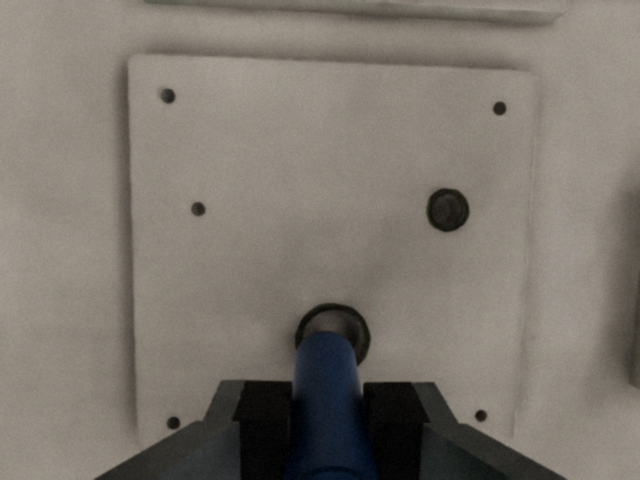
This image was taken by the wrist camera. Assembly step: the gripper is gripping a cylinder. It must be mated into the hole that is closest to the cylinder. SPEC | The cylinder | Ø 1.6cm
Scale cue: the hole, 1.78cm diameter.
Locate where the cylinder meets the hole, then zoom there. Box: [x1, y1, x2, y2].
[160, 220, 420, 480]
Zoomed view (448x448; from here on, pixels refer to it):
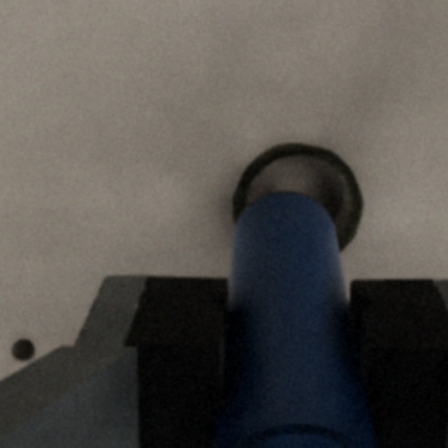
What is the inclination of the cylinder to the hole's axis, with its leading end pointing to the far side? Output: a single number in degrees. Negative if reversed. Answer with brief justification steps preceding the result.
If it were straight, the cylinder would be seen about 22° from end-on
It's seen about 28° from end-on
Its rear end leans 28 - 22 = 6° to the far side, so its leading end points to the near side
Answer: -6
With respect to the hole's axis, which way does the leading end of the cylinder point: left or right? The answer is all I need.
Right
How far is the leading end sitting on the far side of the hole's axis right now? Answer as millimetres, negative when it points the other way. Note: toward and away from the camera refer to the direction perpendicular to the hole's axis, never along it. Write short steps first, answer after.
Leading end at (284, 236), hole at (298, 208)
Gap along the axis ≈ 6.9 mm
Pushed straight in, it lands at (280, 220)
Its miss has a component of 7.3 px to the far side
Scale that way ≈ 5.82 px/mm
Offset = 7.3 / 5.82 = 1.3 mm
Answer: 1.3
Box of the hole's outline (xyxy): [245, 155, 350, 260]
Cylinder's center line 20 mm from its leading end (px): (288, 312)
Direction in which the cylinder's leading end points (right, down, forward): [-0.01, -0.22, 0.98]
